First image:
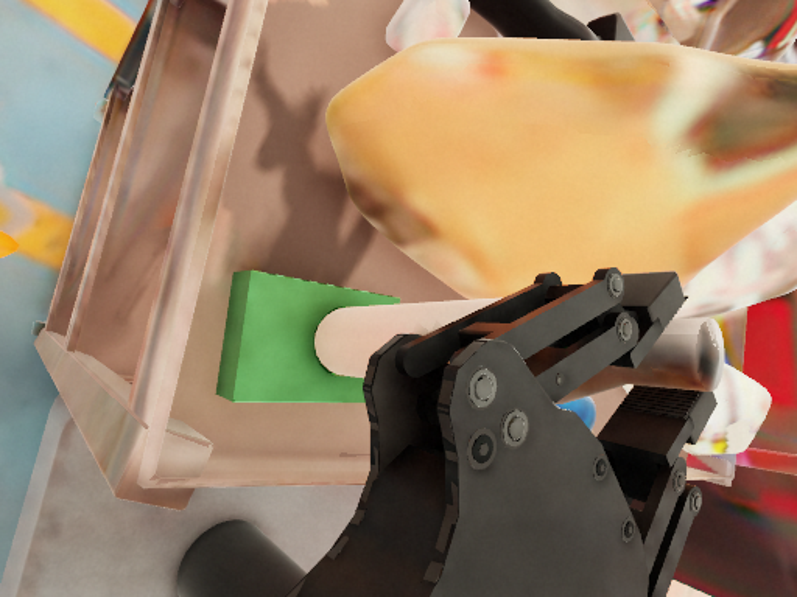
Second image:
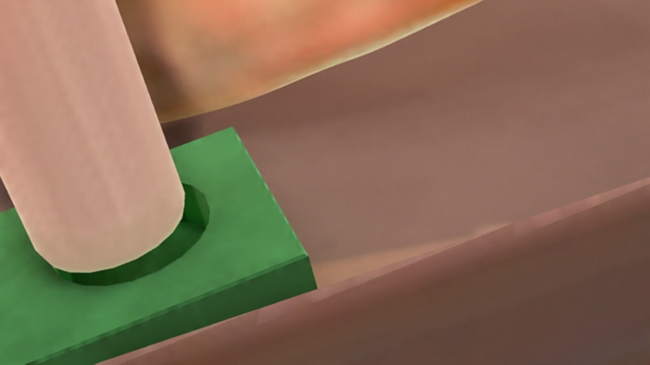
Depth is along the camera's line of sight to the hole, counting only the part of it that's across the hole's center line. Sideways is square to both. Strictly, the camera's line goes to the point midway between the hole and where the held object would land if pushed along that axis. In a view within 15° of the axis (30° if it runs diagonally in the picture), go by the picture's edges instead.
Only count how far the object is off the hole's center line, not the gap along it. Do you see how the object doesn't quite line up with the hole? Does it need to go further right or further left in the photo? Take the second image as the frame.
It needs to go further right.

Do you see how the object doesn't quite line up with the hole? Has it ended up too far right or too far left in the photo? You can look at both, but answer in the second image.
It's ended up too far left.

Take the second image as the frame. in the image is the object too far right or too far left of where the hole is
too far left

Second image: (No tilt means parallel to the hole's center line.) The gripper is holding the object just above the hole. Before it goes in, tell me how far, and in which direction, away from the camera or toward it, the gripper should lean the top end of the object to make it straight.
3.0 degrees, toward the camera

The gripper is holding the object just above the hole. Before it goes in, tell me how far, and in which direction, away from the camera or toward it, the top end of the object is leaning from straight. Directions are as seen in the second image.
3.0 degrees, away from the camera

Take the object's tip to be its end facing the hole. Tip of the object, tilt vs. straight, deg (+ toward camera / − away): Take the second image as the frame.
3.0°
